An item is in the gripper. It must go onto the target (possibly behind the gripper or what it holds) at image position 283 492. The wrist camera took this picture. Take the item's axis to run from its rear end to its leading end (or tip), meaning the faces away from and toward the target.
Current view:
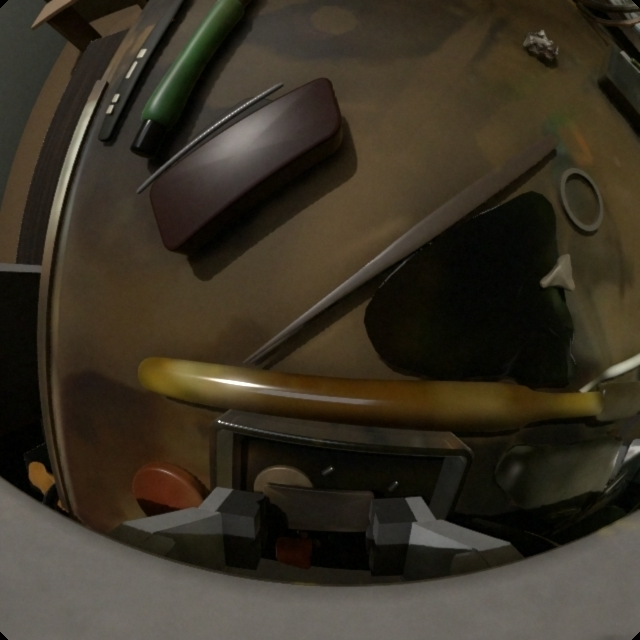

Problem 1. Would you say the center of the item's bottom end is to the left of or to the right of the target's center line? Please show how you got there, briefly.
Leading end at [318, 507], target at [283, 492]
Gap along the axis ≈ 9.6 mm
Pushed straight on, it lands at [320, 488]
Its miss has a component of 34.9 px right
Scale that way ≈ 3.16 px/mm
Offset = 34.9 / 3.16 = 11.0 mm
Answer: Right
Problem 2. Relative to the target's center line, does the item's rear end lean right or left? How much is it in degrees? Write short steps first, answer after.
Leading end at [318, 507]
10 mm back along its center line: [316, 529]
If it were straight, that would be at [315, 529]
The difference has a component of 0.9 px right
At about 3.84 px/mm, that's 0.9 / 3.84 = 0.2 mm
Its rear end leans asin(0.2 / 10) = 1° that way, so its leading end points left
Answer: 1° right
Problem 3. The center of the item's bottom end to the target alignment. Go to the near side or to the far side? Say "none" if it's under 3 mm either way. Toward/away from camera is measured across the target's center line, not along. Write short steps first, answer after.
Leading end at [318, 507], target at [283, 492]
Gap along the axis ≈ 9.6 mm
Pushed straight on, it lands at [320, 488]
Its miss has a component of 10.6 px to the near side
Scale that way ≈ 2.39 px/mm
Offset = 10.6 / 2.39 = 4.4 mm
Answer: Far side
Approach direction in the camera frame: [0.06, -0.08, 1.00]
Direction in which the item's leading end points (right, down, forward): [0.03, -0.07, 1.00]
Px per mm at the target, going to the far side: 2.3
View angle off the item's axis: 39°
